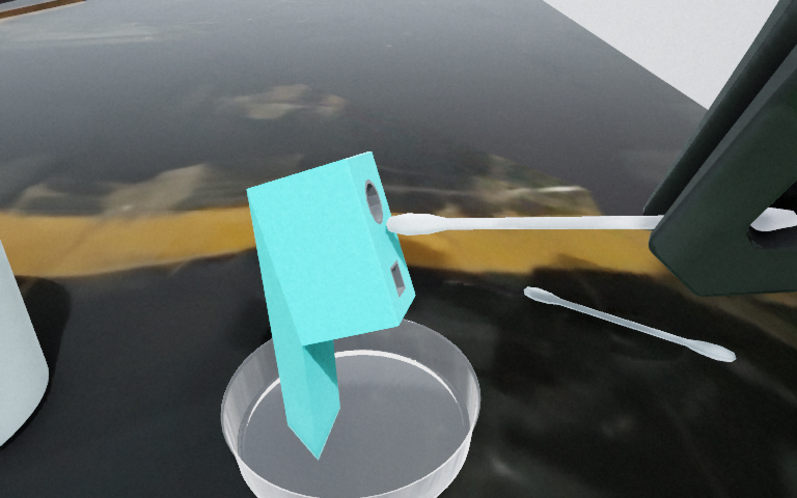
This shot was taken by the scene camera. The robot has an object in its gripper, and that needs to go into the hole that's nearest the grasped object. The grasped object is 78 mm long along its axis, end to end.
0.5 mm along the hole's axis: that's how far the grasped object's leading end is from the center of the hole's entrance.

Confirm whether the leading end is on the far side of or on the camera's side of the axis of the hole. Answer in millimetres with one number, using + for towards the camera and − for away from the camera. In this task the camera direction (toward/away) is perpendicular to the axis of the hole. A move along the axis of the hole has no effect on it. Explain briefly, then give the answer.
Leading end at (386, 224), hole at (374, 201)
Gap along the axis ≈ 0.5 mm
Pushed straight in, it lands at (384, 225)
Its miss has a component of 3.8 px away from the camera
Scale that way ≈ 1.27 px/mm
Offset = 3.8 / 1.27 = 3.0 mm
So: -3.0
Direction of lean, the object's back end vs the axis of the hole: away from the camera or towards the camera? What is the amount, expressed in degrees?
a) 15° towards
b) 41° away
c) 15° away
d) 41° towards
a
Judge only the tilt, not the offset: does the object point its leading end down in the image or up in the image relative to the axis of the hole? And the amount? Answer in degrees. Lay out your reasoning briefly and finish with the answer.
Leading end at (386, 224)
50 mm back along its center line: (615, 222)
If it were straight, that would be at (609, 165)
The difference has a component of 51.7 px down in the image
At about 5.04 px/mm, that's 51.7 / 5.04 = 10.3 mm
Its back end leans asin(10.3 / 50) = 12° that way, so its leading end points up in the image
So: 12° up
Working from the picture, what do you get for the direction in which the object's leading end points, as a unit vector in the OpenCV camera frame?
[-0.87, -0.01, 0.48]
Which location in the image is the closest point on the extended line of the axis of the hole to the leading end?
(376, 201)
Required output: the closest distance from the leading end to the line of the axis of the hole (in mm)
6.5
